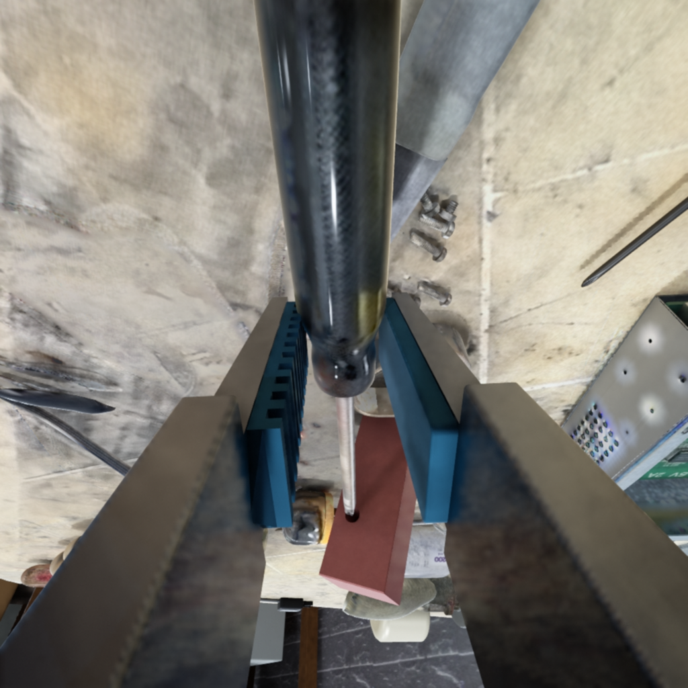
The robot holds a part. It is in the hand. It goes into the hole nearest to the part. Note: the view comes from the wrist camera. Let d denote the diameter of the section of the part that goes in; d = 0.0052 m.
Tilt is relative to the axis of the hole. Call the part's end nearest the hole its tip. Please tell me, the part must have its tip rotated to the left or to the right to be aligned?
To the right.

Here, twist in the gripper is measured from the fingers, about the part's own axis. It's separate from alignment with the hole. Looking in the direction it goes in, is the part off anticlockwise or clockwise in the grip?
clockwise
